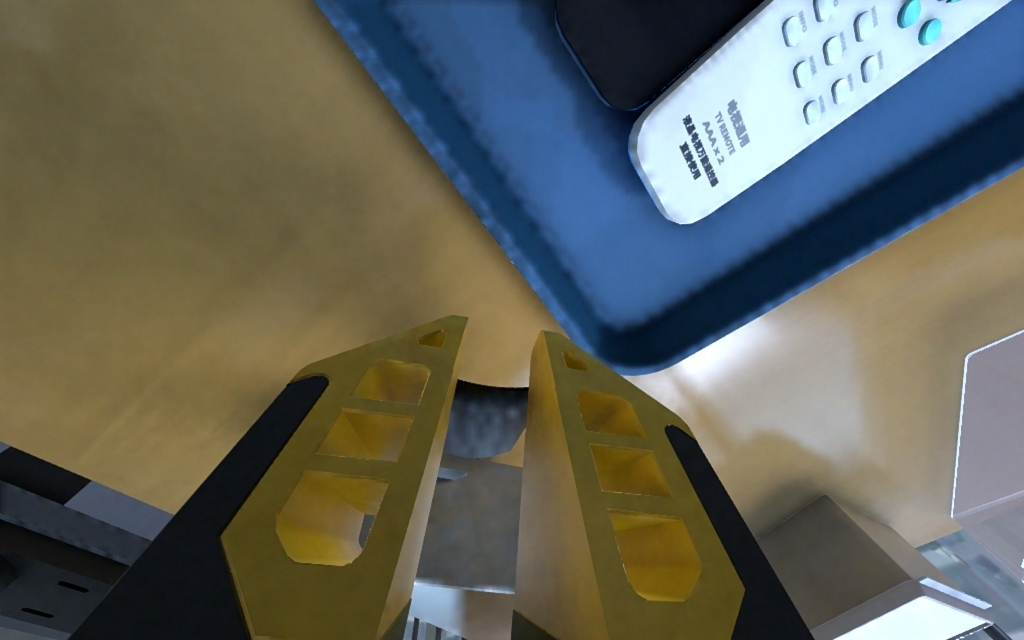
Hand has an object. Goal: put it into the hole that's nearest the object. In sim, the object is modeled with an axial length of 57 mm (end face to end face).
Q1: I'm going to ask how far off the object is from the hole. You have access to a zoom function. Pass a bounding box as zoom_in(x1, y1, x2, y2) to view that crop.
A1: zoom_in(370, 330, 600, 560)
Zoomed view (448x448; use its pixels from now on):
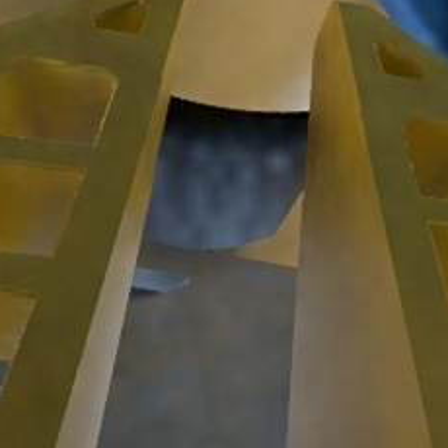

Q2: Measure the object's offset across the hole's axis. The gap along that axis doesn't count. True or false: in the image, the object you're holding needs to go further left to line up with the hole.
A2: True

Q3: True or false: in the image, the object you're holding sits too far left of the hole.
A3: False

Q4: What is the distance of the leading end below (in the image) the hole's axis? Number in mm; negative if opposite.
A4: -6

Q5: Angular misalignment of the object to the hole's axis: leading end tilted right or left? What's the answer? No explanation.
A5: right

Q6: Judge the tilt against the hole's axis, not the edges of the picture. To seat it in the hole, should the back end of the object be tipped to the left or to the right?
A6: right

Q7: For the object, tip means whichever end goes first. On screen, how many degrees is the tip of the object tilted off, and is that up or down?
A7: 1.8°, down
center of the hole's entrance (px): (104, 279)
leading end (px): (187, 232)
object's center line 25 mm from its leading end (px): (199, 189)
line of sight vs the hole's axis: 12.8 degrees
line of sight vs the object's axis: 16.9 degrees
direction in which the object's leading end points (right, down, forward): [-0.19, 0.60, 0.78]
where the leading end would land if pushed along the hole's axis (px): (167, 253)
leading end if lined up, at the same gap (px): (118, 260)
